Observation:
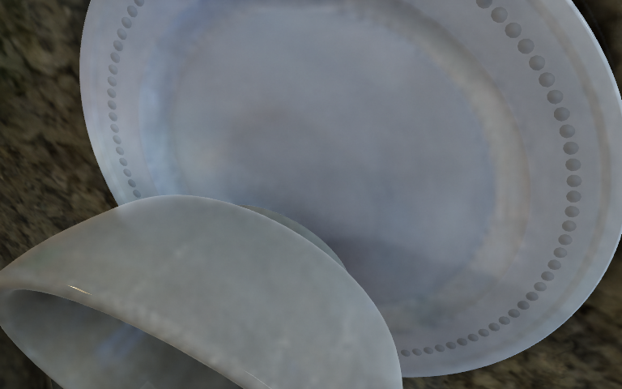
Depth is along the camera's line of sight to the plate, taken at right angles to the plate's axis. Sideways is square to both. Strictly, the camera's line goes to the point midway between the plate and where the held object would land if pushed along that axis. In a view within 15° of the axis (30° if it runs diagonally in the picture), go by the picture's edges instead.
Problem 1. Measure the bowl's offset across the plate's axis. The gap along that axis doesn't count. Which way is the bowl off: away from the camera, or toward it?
away

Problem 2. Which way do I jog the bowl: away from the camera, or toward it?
toward

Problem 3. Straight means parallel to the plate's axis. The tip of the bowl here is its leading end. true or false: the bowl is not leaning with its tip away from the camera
true

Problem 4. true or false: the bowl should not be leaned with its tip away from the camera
false

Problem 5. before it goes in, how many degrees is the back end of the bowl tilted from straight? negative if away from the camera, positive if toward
-9.8°
